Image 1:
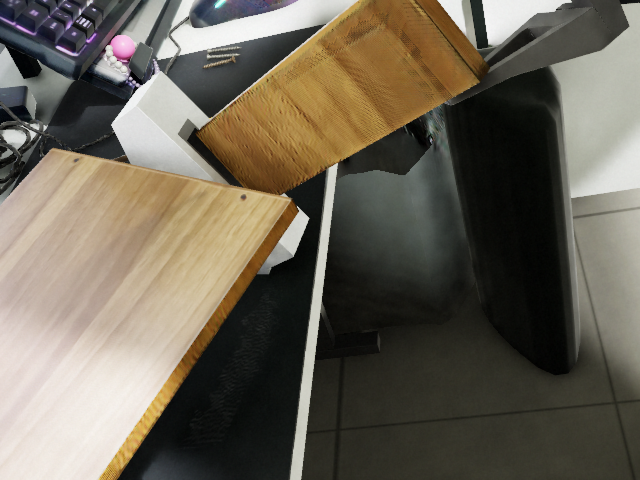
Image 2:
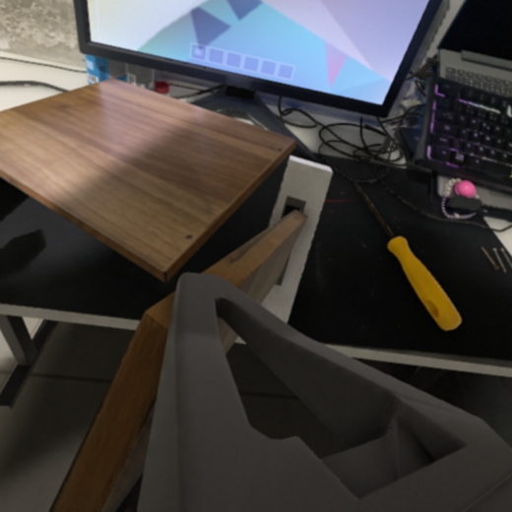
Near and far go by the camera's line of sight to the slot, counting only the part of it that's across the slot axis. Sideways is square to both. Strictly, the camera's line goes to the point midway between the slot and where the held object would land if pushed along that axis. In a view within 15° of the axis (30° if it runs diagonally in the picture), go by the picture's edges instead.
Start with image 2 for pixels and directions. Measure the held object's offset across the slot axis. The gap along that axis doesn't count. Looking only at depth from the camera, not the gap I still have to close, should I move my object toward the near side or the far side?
Toward the near side.
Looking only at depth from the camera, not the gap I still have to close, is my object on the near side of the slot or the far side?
It's on the far side.
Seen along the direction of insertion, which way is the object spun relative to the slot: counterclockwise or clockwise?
It's spun clockwise.
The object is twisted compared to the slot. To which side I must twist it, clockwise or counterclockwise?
Counterclockwise
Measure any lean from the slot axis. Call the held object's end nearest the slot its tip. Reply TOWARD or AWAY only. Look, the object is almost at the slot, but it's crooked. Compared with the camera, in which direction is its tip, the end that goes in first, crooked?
AWAY
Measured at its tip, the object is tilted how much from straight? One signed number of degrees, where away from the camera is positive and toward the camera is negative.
+9°
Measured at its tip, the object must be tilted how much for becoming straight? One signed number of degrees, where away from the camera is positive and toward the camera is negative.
-9°
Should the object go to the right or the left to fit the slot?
It should go to the left.
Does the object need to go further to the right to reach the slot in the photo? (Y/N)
N
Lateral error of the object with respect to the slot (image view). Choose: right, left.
Right
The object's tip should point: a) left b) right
a
